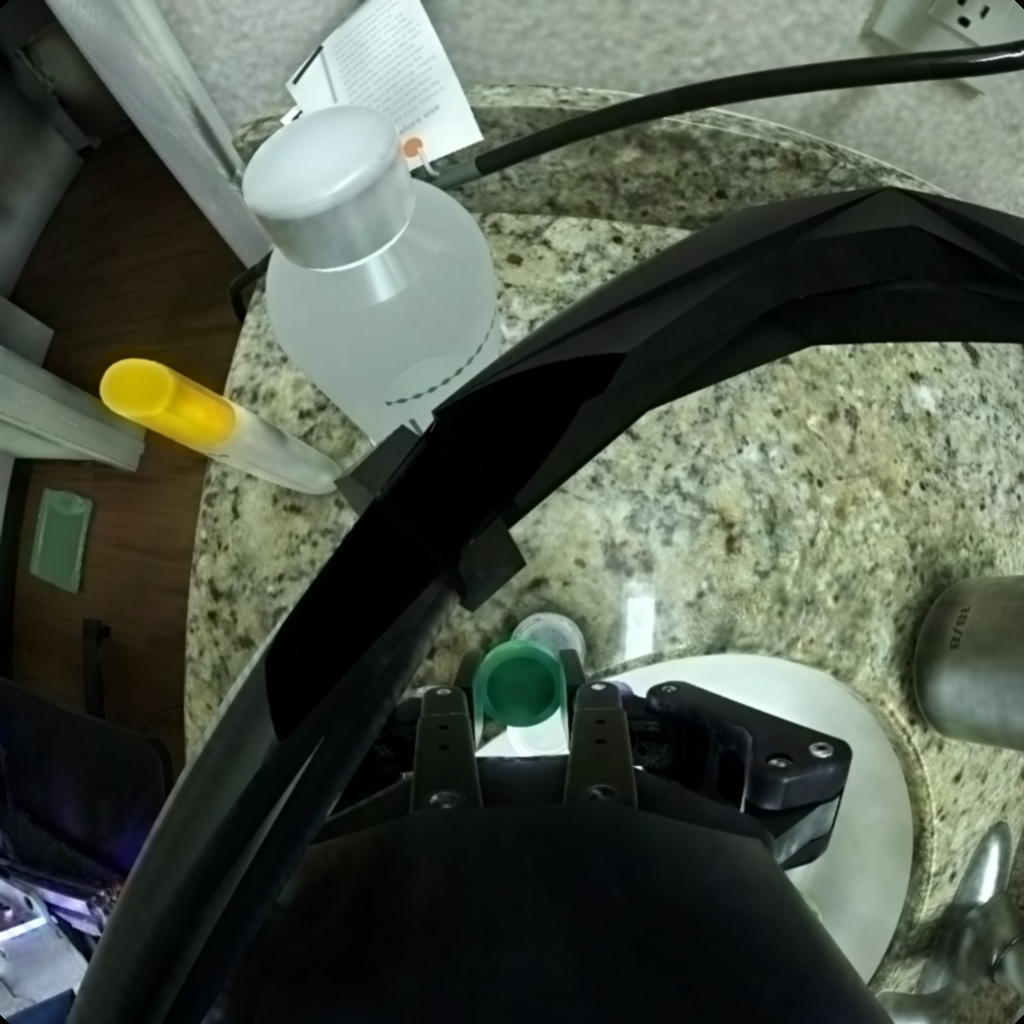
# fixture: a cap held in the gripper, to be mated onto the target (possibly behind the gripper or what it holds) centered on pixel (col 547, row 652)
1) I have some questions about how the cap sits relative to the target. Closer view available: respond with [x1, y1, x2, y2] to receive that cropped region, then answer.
[410, 550, 630, 770]
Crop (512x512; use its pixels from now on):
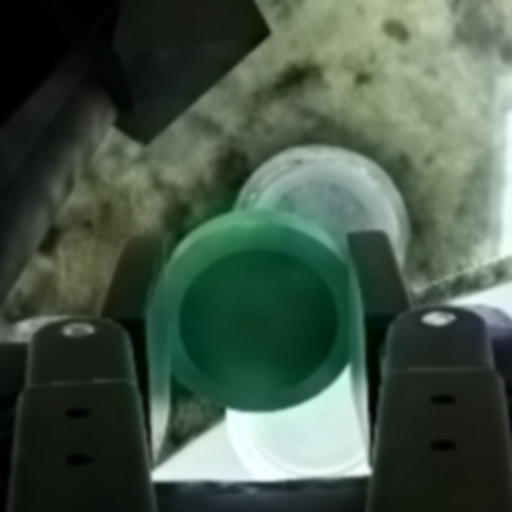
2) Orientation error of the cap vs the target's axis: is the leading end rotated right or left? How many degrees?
left, 2°
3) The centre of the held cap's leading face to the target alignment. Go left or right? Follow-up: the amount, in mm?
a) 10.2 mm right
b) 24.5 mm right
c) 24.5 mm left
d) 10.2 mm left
a
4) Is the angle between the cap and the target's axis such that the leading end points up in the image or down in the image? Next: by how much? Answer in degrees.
up, 11°
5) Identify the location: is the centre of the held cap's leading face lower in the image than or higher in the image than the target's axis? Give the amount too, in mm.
lower, 8.3 mm
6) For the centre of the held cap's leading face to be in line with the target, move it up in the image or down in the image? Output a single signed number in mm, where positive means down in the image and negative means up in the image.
-8.3
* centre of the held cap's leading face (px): (257, 302)
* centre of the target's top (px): (320, 238)
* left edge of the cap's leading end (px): (158, 301)
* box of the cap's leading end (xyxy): [158, 208, 356, 390]
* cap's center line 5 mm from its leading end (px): (258, 313)
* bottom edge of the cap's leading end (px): (257, 390)
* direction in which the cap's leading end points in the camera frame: [0.01, -0.02, 1.00]
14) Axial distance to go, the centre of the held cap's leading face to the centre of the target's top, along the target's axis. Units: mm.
Can't tell exactly from nearly end-on: roughly 12 to 33 mm. A side view would settle it.
